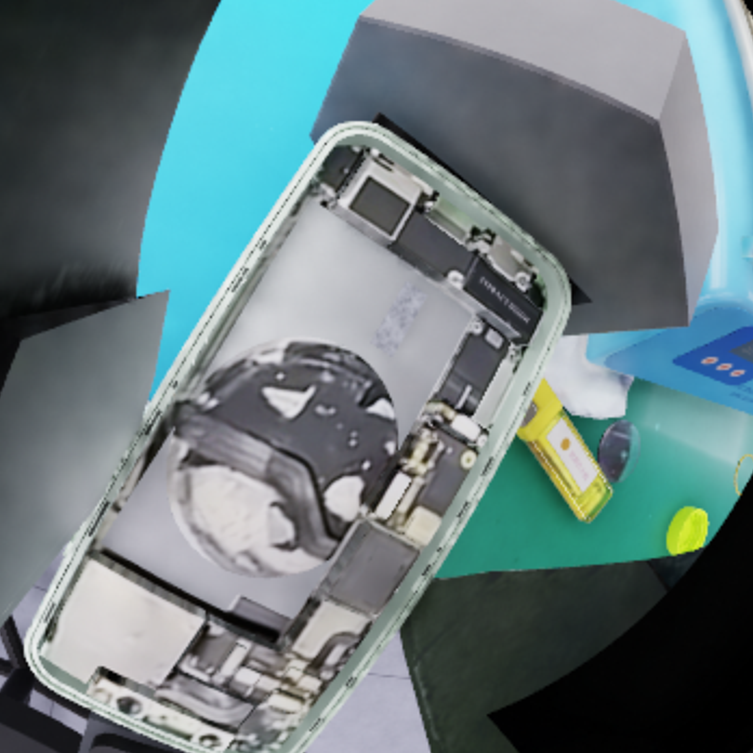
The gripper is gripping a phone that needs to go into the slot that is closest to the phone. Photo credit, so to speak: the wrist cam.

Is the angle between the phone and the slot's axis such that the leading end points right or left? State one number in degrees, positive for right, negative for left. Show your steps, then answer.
Leading end at (471, 197)
50 mm back along its center line: (368, 383)
If it were straight, that would be at (352, 373)
The difference has a component of 18.6 px right
At about 4.86 px/mm, that's 18.6 / 4.86 = 3.8 mm
Its back end leans asin(3.8 / 50) = 4° that way, so its leading end points left
=> -4
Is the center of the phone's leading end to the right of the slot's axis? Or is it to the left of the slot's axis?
left
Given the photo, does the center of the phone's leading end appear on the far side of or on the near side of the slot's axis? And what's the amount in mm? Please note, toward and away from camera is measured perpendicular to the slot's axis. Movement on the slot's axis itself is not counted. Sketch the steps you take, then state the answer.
Leading end at (471, 197), slot at (487, 213)
Gap along the axis ≈ 3.9 mm
Pushed straight in, it lands at (478, 186)
Its miss has a component of 17.3 px to the near side
Scale that way ≈ 2.15 px/mm
Offset = 17.3 / 2.15 = 8.0 mm
=> 8.0 mm to the near side
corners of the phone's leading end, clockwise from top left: (372, 116), (568, 267), (550, 272), (362, 131)
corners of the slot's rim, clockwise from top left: (378, 110), (593, 302), (570, 305), (366, 128)
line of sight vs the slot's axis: 58°
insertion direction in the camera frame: [0.58, -0.81, 0.09]
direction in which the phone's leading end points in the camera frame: [0.52, -0.85, 0.10]
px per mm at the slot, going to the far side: 2.0
